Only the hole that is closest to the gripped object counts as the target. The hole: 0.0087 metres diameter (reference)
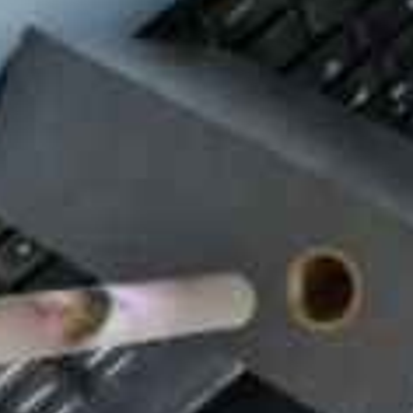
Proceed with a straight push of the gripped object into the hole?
No. Shift the gripped object 6 mm nearer to the camera. Then push it straight in.

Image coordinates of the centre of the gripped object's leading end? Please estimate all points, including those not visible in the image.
(235, 299)

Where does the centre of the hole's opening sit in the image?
(322, 288)

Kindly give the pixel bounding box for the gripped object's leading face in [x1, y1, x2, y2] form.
[212, 273, 258, 325]

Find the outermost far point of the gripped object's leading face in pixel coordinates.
(212, 302)

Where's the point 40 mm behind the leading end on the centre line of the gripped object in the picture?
(39, 324)

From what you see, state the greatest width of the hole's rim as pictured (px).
69 px

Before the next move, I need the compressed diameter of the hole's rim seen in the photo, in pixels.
61 px

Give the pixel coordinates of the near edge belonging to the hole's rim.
(353, 284)

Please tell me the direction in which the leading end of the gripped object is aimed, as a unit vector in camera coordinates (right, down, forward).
[0.55, -0.04, 0.83]

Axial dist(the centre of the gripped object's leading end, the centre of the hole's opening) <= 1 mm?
no

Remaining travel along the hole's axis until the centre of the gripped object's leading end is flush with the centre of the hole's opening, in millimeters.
12 mm

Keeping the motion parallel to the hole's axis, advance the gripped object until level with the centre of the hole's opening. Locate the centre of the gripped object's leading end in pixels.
(282, 292)

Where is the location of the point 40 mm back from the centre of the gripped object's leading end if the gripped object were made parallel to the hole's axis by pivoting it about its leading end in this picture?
(35, 326)

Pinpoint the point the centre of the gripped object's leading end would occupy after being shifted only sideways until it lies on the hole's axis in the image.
(276, 295)
